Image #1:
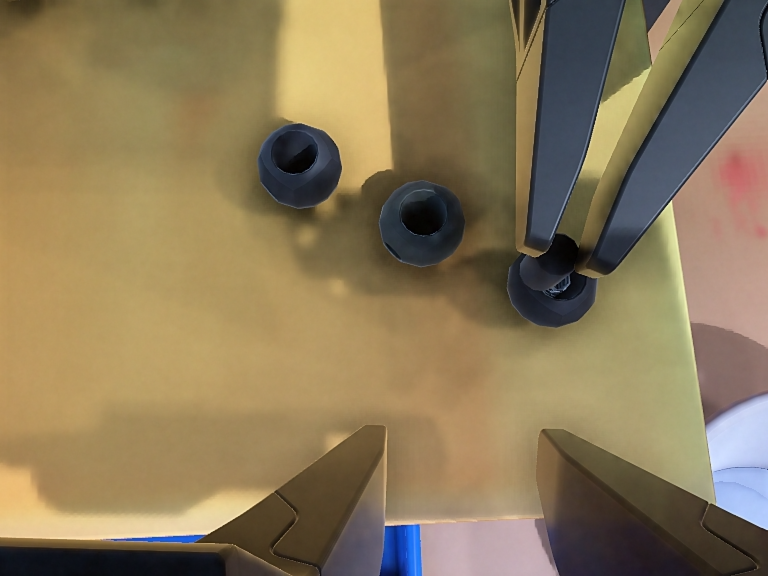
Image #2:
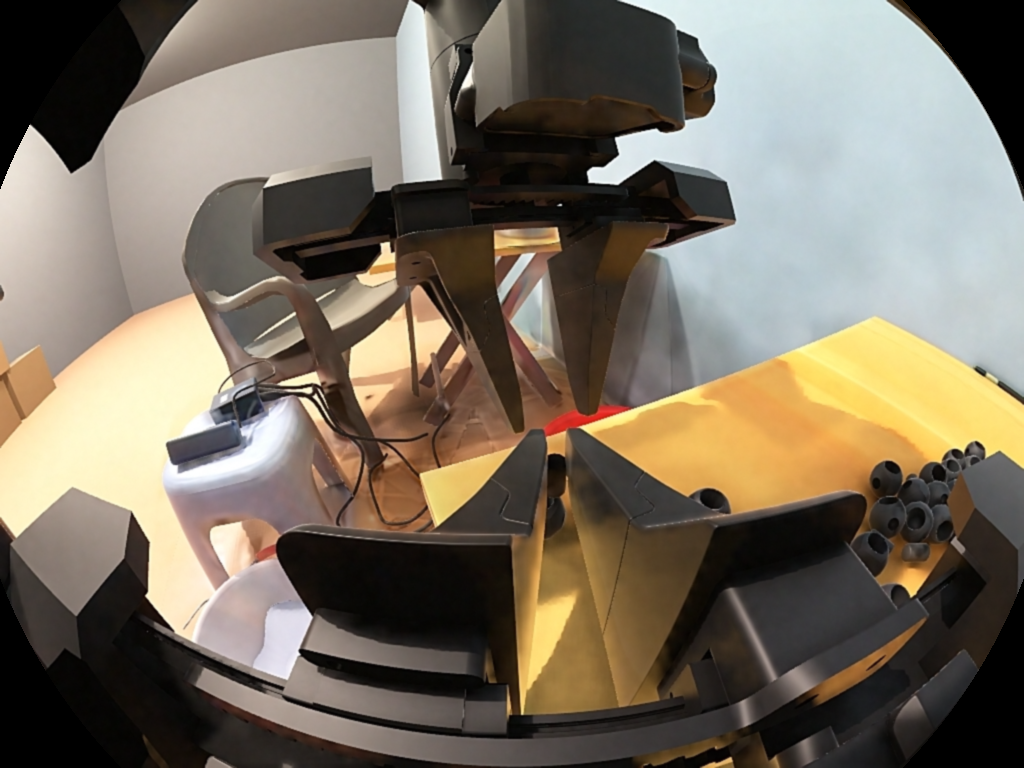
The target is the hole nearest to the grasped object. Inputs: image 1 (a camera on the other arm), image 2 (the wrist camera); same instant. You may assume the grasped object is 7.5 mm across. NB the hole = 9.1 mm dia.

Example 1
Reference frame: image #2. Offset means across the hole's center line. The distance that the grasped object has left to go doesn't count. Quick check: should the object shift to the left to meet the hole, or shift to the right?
It should shift to the left.

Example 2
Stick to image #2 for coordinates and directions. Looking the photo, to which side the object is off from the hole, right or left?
Right

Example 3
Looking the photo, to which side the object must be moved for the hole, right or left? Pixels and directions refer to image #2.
Left

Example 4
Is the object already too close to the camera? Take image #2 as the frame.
No

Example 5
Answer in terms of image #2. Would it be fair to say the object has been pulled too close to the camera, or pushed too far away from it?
pushed

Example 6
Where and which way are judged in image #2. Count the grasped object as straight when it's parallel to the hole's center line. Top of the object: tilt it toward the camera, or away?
Away
